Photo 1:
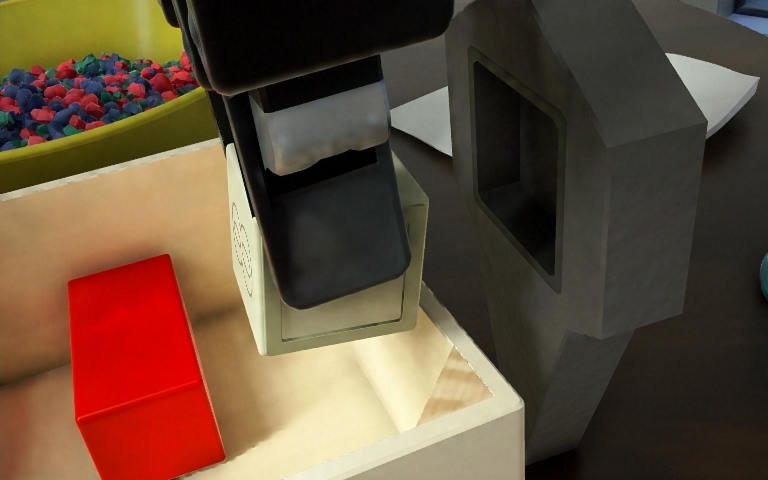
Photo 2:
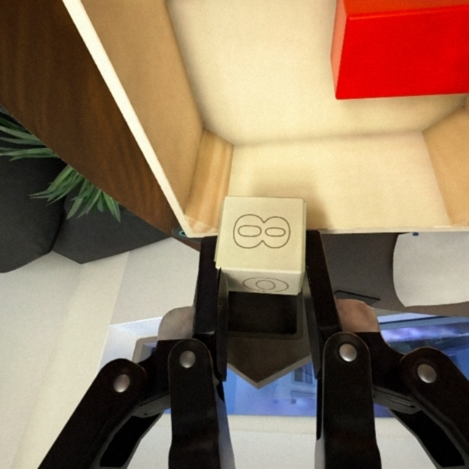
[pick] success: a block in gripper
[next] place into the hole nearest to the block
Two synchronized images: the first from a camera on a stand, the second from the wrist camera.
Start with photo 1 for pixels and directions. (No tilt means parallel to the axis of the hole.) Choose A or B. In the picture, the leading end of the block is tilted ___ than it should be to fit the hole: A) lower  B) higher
A

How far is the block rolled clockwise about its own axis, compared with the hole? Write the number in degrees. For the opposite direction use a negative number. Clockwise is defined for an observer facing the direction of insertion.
1

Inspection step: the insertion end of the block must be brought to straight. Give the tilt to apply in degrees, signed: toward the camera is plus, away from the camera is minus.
5°

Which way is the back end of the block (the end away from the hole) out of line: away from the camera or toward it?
Toward it

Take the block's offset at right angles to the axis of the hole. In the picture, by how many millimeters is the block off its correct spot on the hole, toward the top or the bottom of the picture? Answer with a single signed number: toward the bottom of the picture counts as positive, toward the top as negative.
+5.5 mm

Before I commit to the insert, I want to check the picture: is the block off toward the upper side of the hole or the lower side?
It's off toward the lower side in the picture.

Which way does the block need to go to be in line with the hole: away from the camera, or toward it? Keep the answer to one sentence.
It needs to go toward the camera.

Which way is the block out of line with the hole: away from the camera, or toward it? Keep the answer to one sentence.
It is out of line away from the camera.

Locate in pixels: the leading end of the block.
[397, 226]

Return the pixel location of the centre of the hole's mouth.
[512, 165]

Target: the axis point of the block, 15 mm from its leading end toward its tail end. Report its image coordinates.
[321, 236]

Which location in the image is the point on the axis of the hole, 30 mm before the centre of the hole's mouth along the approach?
[361, 205]

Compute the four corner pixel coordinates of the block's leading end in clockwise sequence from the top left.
[376, 124], [433, 199], [420, 334], [370, 246]

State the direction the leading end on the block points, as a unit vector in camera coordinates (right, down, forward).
[0.95, -0.13, 0.29]

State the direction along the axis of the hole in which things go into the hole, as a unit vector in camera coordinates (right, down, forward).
[0.94, -0.26, 0.21]

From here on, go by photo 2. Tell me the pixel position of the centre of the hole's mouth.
[260, 298]

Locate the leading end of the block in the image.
[264, 260]

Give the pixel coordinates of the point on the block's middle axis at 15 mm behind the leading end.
[263, 247]

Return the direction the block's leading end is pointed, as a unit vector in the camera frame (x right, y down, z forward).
[0.10, 0.41, 0.91]

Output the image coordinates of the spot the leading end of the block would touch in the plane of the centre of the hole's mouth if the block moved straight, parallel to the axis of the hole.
[265, 283]

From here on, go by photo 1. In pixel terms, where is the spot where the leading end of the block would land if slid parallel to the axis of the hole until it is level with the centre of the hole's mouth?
[508, 196]

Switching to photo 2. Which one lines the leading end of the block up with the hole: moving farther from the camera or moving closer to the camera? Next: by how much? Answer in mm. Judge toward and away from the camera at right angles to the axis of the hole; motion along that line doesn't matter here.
7.7 mm closer

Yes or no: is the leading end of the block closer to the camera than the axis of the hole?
No

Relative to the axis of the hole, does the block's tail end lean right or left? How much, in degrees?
1 degree left
